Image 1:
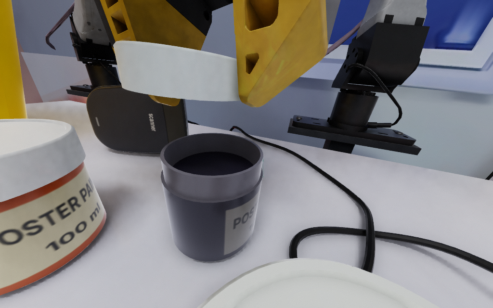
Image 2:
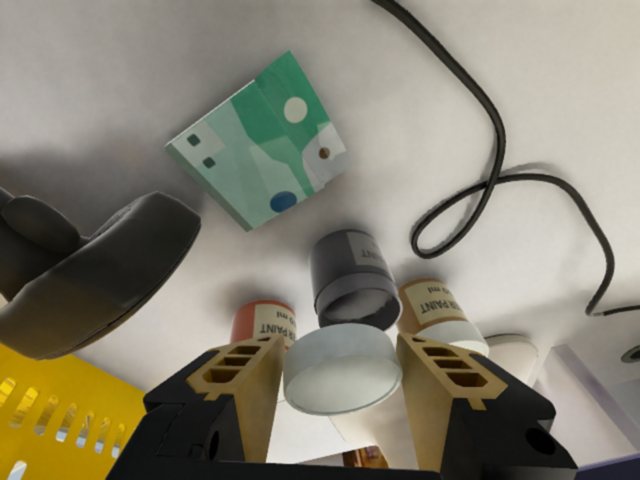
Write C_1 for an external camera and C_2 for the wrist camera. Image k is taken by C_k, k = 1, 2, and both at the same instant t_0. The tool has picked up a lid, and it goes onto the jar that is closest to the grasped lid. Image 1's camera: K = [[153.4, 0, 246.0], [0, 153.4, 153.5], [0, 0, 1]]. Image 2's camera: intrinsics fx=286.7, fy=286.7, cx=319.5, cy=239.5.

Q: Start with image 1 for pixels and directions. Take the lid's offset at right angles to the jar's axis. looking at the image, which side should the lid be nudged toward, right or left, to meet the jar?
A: right
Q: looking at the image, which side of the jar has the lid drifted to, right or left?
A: left
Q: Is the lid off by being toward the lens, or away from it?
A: Away from the lens, 14.0 mm.
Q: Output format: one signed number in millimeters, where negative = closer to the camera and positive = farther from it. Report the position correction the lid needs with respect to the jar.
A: -14.0
